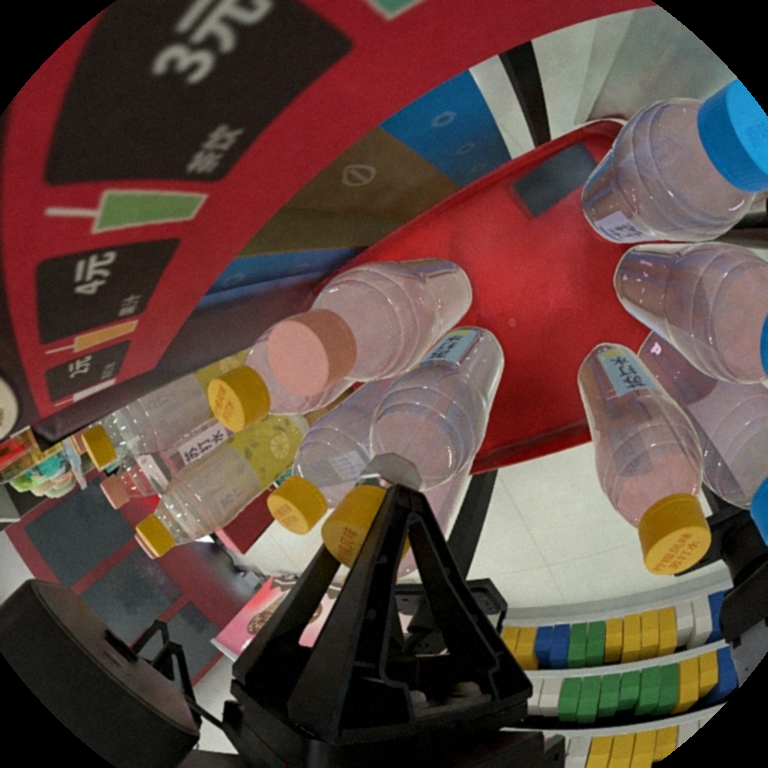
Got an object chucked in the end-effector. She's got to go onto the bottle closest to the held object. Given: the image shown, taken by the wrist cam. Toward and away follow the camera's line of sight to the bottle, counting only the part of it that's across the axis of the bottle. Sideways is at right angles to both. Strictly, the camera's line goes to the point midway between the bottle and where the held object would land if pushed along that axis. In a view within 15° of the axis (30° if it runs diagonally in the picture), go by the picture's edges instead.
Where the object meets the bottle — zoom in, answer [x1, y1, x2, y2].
[320, 430, 480, 590]
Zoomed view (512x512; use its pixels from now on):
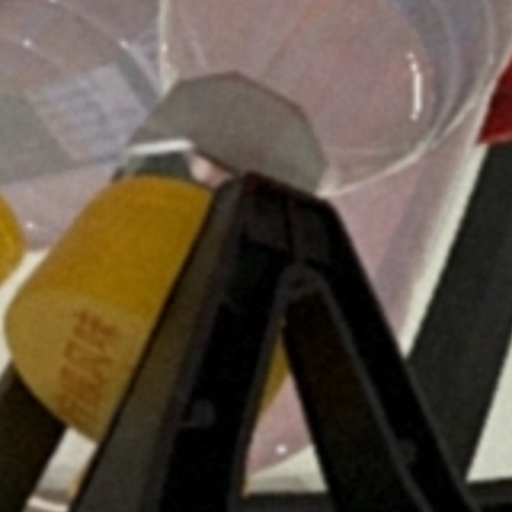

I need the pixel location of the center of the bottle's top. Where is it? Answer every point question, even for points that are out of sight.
(192,217)

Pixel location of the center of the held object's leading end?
(193,279)

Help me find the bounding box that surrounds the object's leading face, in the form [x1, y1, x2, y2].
[80, 176, 317, 370]

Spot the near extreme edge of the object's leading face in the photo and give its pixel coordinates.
(243,208)

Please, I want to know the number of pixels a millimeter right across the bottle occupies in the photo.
7.7

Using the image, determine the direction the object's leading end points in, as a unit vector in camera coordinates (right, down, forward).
[0.44, -0.36, 0.82]

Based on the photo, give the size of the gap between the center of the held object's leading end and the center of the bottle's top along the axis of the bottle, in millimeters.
11.1

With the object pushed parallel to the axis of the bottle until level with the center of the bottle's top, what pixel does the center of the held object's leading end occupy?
(231,221)

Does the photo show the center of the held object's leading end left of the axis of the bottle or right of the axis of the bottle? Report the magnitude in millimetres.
4.4 mm right

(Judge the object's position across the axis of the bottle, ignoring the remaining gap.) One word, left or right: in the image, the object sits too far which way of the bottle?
right

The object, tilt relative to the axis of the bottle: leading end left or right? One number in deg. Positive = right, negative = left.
1

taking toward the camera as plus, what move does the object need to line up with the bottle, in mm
-3.5 mm

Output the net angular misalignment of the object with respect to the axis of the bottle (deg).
1
